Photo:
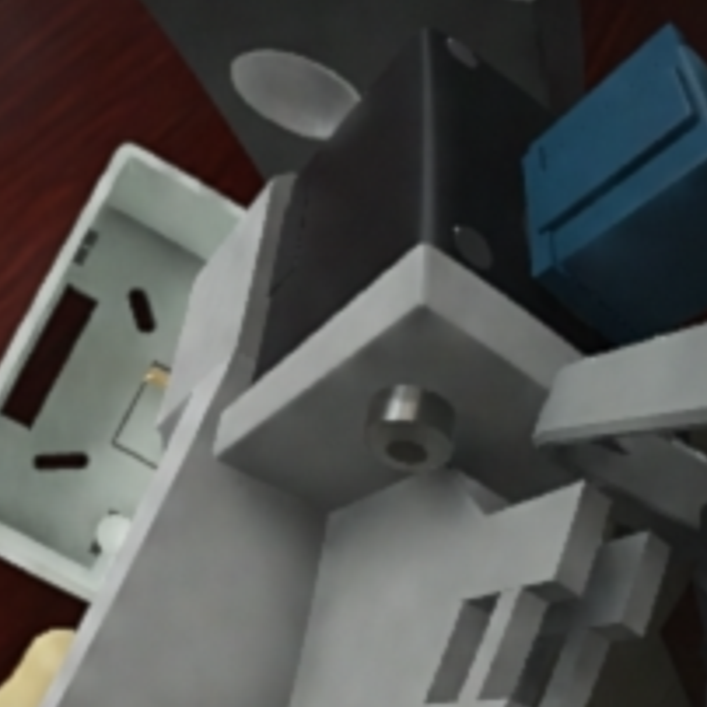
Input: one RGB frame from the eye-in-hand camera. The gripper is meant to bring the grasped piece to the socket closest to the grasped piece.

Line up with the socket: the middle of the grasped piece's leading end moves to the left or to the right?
Left

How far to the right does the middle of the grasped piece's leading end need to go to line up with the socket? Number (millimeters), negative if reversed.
-5.5

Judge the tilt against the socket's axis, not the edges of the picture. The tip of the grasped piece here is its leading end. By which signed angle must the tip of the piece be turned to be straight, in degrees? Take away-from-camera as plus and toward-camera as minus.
+14°

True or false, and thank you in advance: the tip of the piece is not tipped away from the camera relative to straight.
True
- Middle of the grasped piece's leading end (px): (86, 643)
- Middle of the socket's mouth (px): (298, 96)
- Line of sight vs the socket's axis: 57°
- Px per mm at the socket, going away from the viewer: 2.6
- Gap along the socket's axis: 111.5 mm
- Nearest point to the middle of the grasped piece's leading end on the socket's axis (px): (58, 629)
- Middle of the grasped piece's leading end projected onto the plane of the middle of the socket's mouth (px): (324, 108)
